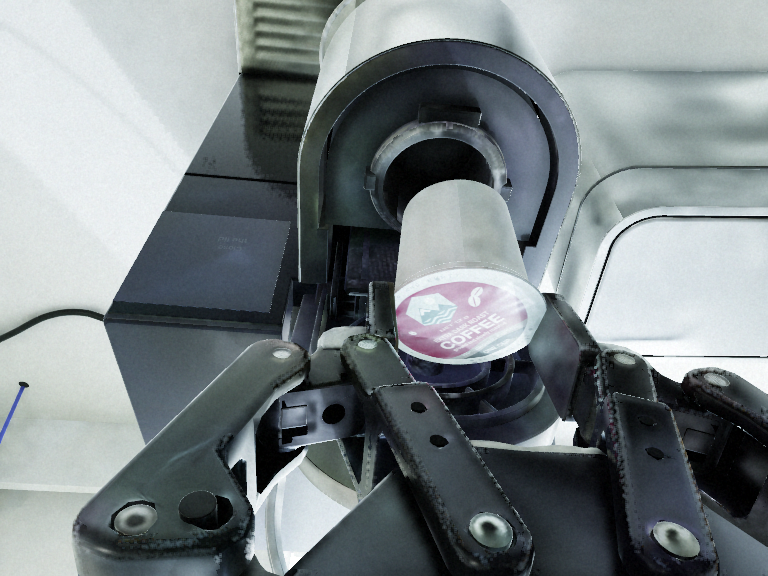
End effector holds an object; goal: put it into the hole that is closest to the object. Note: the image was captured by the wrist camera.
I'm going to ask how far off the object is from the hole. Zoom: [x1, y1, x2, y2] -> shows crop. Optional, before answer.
[270, 10, 610, 350]
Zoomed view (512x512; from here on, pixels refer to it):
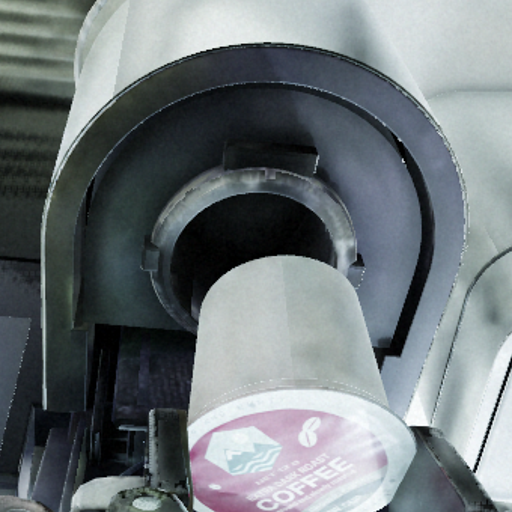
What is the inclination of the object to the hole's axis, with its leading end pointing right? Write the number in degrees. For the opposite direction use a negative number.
2
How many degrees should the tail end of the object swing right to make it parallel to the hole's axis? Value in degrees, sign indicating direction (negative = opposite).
2
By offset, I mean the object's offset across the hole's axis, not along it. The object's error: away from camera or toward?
Toward the camera.
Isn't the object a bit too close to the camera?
Yes
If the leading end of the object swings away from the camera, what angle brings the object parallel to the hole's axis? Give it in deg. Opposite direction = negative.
9
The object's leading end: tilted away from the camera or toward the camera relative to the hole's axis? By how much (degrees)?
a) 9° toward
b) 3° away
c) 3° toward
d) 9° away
a
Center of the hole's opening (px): (253, 270)
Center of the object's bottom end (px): (278, 315)
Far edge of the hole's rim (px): (262, 337)
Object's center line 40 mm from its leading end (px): (289, 451)
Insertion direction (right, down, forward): [0.01, -0.66, 0.75]
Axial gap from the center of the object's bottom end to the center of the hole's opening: 36.9 mm
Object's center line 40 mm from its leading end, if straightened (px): (295, 428)
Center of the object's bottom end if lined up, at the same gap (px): (262, 350)
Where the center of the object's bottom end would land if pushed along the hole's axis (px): (267, 236)
